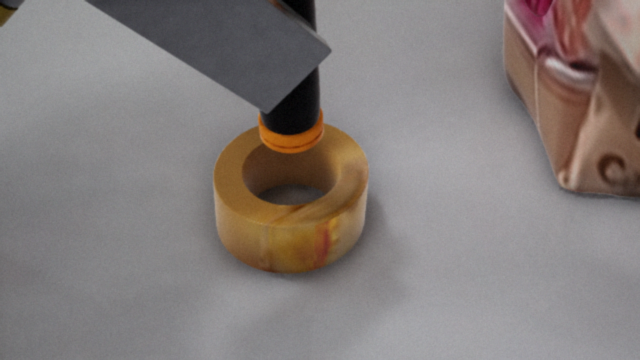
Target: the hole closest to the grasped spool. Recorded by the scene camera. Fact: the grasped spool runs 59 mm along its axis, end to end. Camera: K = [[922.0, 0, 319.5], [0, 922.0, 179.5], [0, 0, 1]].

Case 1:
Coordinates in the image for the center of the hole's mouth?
[291, 169]
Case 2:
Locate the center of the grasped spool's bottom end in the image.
[291, 131]
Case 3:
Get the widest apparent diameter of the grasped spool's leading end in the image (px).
64 px
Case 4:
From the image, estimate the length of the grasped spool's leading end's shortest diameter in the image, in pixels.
45 px
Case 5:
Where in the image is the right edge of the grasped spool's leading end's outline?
[323, 130]
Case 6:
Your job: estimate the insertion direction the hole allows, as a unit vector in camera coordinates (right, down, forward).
[-0.02, 0.70, 0.72]
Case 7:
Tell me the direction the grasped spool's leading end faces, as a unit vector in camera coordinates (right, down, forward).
[0.04, 0.68, 0.74]
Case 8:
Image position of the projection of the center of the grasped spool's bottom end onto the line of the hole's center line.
[290, 133]
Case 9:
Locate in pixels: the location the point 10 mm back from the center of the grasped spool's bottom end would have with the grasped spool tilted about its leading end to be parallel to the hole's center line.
[291, 104]
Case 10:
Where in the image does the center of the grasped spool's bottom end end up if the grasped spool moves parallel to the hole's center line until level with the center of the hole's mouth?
[292, 167]
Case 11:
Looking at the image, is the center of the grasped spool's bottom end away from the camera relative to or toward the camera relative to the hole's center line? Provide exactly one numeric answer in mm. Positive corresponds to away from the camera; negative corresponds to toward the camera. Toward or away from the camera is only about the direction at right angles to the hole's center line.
0.8
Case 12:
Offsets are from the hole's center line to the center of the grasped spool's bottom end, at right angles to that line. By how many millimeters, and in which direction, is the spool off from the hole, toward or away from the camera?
0.8 mm away from the camera
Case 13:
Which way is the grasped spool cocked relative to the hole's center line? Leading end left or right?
right
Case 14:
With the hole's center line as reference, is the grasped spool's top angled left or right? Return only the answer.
left
